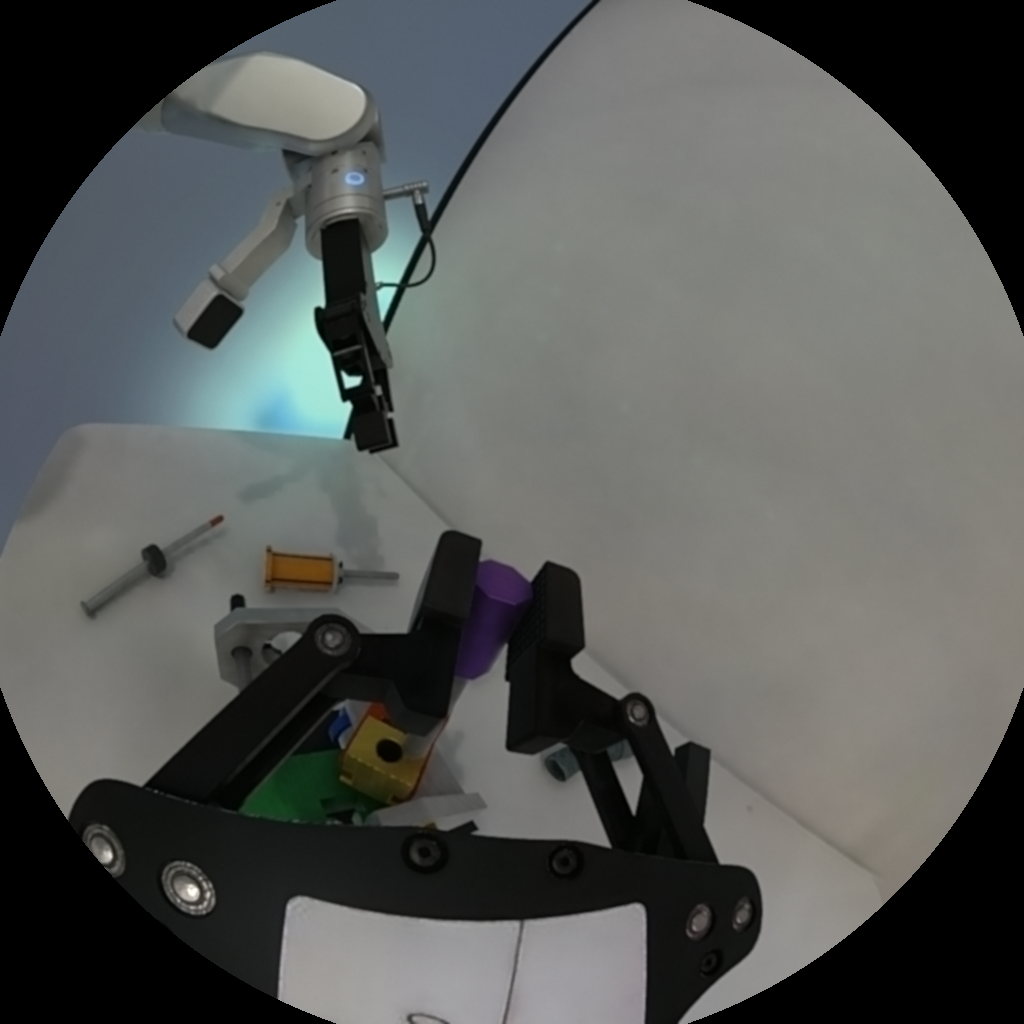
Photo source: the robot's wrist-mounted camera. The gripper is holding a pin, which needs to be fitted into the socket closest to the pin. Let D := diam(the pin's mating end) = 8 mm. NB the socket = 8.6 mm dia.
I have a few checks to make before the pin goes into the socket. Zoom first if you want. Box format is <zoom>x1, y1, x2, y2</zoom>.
<zoom>360, 700, 470, 810</zoom>
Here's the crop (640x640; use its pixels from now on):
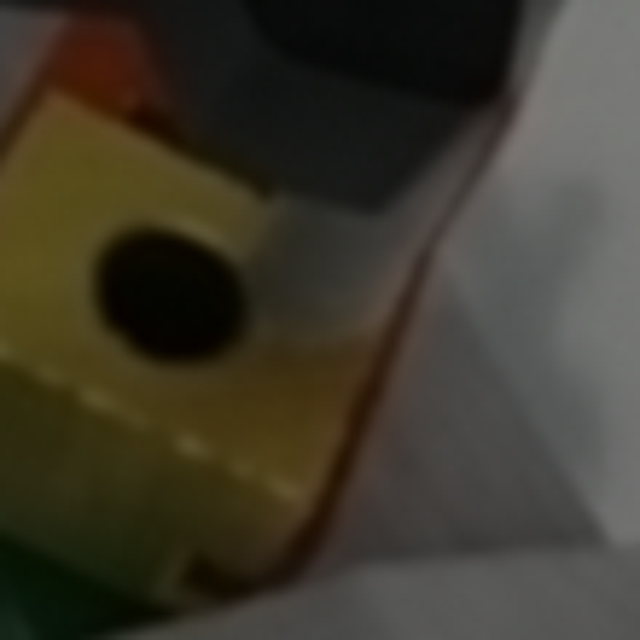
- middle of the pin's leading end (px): (301, 306)
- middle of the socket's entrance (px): (172, 292)
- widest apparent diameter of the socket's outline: 155 px
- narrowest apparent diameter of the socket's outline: 125 px
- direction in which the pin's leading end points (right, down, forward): [-0.40, 0.84, 0.36]
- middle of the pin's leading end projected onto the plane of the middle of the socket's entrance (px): (283, 339)
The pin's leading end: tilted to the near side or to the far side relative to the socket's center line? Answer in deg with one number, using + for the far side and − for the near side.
1
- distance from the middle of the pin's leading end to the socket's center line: 7 mm
